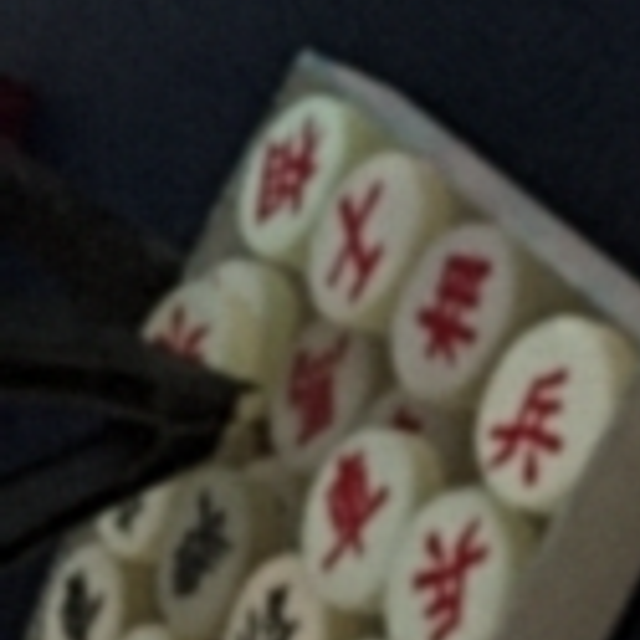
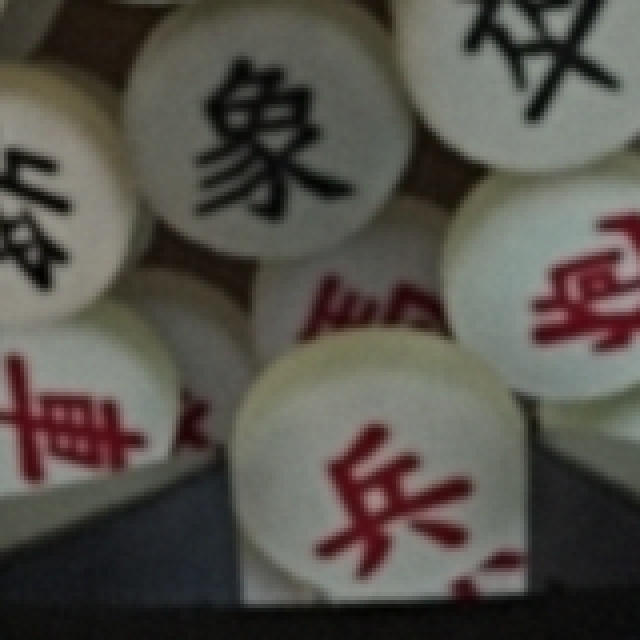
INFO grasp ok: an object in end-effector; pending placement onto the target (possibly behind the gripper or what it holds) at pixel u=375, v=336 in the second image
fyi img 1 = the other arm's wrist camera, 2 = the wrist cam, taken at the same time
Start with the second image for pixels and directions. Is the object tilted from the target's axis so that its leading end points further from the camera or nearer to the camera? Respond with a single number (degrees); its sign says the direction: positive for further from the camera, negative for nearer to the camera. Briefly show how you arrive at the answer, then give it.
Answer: If it were straight, the object would be seen about 38° from end-on
It's seen about 38° from end-on
Its back end leans 38 - 38 = 0°
=> 0
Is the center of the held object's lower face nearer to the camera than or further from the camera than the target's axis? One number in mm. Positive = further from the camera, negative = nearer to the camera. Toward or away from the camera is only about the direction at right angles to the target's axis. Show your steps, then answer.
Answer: The second image: leading end at (380, 435), target at (375, 336)
The first image: leading end at (213, 378), target at (316, 390)
Let g be the gap along the axis, d the offset away from the second image's camera, and s the offset to the right in the second image
s ≈ 0.2 mm
In the second image it looks 9.3 mm out along the axis: 0.55 g + 0.83 d = 9.3
In the first image it looks 17.5 mm out along the axis: 0.79 g - 0.35 d + 0.5 s = 17.5
Solving: g = 20.9 mm, d = -2.6 mm
=> -2.6
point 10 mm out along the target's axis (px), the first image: (272, 379)
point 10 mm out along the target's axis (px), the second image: (376, 391)
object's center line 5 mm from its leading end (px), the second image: (380, 468)
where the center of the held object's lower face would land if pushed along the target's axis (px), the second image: (377, 314)
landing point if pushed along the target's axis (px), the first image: (306, 401)
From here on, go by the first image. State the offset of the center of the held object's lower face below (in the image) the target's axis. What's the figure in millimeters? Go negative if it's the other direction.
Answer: 2.1
